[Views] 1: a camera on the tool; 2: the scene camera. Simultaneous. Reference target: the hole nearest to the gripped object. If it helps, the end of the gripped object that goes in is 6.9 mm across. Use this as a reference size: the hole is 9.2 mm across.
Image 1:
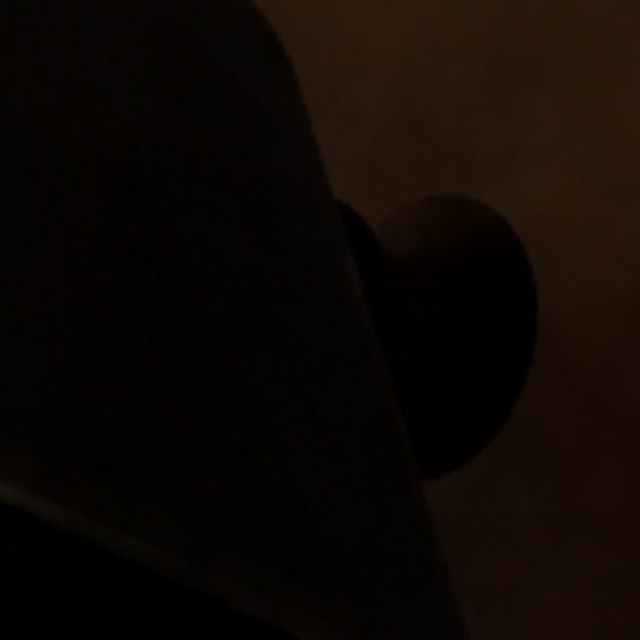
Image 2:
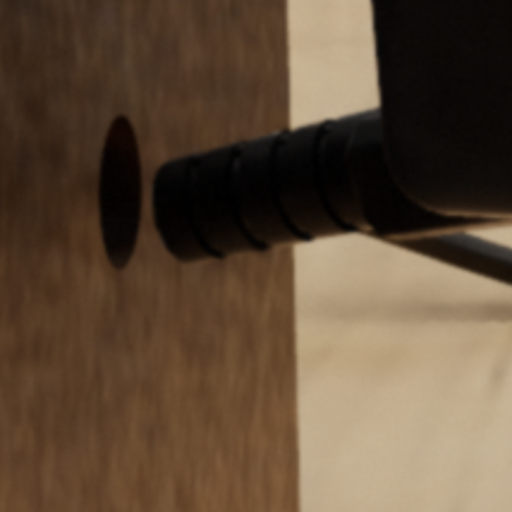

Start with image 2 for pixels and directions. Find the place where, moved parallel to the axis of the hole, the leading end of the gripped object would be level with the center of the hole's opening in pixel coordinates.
[130, 212]

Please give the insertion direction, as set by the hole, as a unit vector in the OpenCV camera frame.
[-0.94, -0.01, 0.34]

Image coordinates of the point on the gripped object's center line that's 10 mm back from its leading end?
[320, 180]

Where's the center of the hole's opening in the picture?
[120, 192]

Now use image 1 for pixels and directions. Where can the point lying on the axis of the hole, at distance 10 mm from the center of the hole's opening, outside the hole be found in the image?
[184, 251]

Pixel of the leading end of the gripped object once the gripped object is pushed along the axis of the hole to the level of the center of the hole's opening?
[370, 314]

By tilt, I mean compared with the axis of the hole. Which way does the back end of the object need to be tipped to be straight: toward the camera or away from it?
The back end needs to be tipped away from the camera.

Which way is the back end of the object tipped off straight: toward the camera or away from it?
The back end is tipped toward the camera.

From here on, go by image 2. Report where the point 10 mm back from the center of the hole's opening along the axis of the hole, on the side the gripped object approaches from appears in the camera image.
[284, 195]

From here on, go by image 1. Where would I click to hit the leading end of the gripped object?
[307, 292]

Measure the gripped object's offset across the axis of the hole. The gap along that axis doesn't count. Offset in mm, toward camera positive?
-2.6 mm

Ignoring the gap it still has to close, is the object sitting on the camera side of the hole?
No

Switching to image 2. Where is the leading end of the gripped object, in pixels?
[175, 213]

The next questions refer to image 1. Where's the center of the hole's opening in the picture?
[424, 335]

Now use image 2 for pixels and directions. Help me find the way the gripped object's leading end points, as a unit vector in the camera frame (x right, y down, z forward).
[-0.81, 0.21, 0.55]
